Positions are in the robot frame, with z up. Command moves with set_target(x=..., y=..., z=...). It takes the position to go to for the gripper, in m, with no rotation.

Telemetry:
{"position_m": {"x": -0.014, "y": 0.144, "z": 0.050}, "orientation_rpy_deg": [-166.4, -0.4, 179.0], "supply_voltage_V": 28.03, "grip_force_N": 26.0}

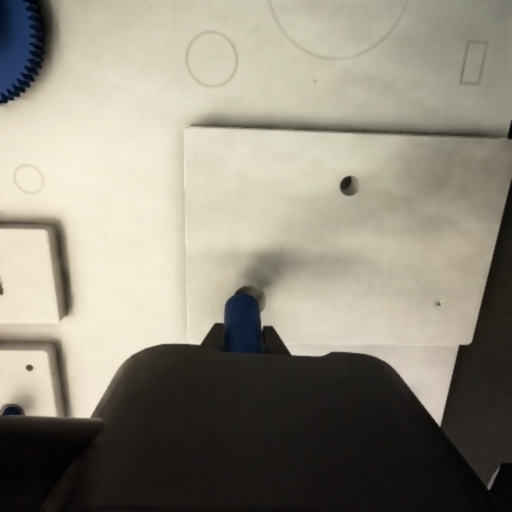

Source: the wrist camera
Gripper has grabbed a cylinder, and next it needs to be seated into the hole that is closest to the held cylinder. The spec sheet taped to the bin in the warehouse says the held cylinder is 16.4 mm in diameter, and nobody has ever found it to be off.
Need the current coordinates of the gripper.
{"x": -0.014, "y": 0.144, "z": 0.050}
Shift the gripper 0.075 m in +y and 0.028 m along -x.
set_target(x=-0.042, y=0.219, z=0.050)
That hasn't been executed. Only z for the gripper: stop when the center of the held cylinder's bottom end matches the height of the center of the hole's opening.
set_target(x=-0.014, y=0.144, z=0.039)
